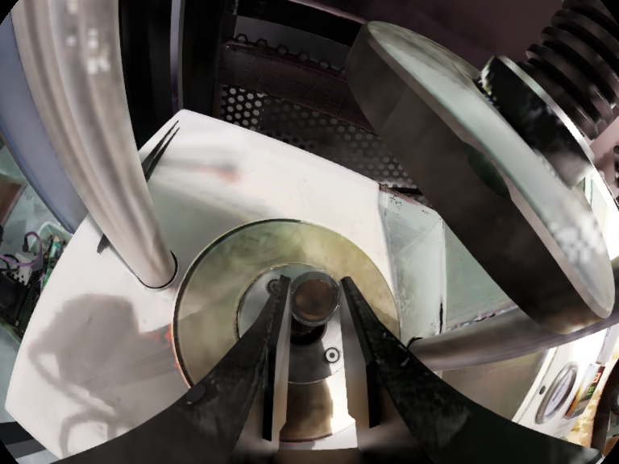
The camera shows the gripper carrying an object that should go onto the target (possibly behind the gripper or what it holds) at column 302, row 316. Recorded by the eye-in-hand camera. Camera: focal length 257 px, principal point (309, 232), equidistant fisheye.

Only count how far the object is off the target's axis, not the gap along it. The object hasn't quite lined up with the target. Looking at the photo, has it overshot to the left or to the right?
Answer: It has overshot to the right.

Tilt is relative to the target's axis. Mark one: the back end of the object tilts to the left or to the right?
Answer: left

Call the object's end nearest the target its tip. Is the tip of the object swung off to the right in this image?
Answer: Yes.

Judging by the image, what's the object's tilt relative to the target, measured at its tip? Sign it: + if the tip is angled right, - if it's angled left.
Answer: 16°

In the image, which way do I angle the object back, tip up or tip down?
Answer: Tip down

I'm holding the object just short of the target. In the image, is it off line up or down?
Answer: up

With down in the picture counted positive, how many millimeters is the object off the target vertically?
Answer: -6.3 mm
